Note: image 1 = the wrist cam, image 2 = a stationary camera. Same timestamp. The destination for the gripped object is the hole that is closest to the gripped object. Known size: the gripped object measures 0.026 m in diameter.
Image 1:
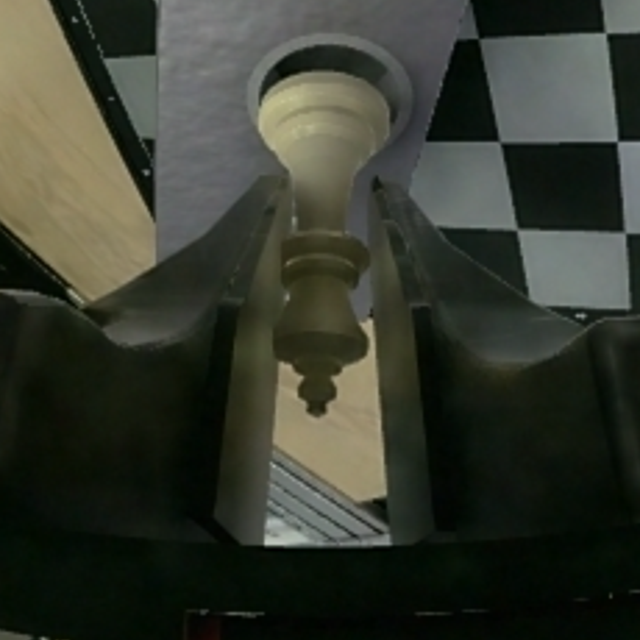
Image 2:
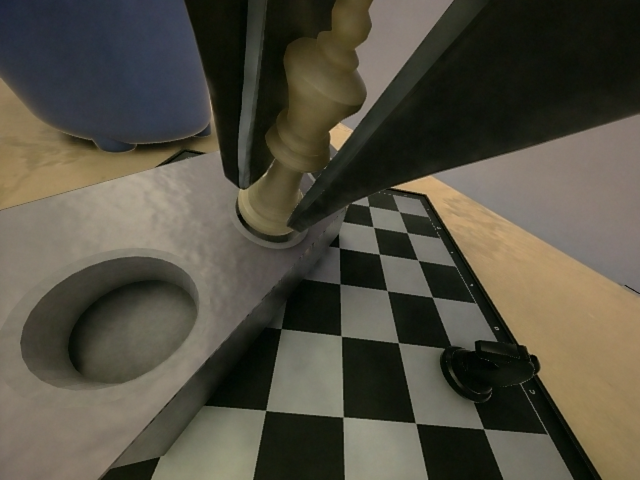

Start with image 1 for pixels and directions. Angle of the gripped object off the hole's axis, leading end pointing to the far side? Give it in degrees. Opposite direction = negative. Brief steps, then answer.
If it were straight, the gripped object would be seen about 40° from end-on
It's seen about 51° from end-on
Its back end leans 51 - 40 = 11° to the far side, so its leading end points to the near side
Answer: -11
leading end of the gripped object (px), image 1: (324, 114)
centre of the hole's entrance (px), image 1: (329, 102)
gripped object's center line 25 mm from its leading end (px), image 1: (321, 221)
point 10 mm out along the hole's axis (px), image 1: (328, 135)
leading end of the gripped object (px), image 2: (272, 206)
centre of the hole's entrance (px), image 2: (272, 212)
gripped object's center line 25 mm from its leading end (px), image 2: (290, 163)
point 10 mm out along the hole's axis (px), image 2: (280, 196)
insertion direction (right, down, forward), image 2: [-0.49, 0.48, 0.73]
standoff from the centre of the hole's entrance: 3.4 mm
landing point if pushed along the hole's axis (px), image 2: (270, 211)
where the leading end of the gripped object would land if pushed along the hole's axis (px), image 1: (324, 103)
